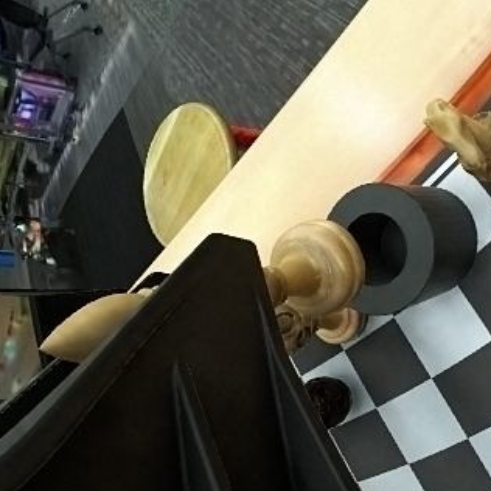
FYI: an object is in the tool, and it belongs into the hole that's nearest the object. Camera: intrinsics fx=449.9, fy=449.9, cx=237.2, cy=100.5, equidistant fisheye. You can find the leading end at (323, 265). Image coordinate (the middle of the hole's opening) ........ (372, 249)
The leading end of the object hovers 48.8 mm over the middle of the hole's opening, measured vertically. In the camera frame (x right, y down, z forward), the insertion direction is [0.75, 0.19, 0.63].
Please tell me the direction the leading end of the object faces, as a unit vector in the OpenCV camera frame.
[0.69, 0.06, 0.72]
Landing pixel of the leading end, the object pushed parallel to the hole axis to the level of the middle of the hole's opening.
(398, 253)
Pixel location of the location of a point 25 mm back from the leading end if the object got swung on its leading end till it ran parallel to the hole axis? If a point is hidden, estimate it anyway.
(267, 272)
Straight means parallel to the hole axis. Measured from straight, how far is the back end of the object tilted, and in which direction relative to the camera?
3°, toward the camera
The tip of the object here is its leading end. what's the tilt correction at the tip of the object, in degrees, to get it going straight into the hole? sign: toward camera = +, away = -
+3°
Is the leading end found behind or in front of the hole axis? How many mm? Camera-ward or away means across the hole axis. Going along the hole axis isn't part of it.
In front, 11.9 mm
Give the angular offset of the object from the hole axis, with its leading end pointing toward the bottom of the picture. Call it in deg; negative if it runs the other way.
-9
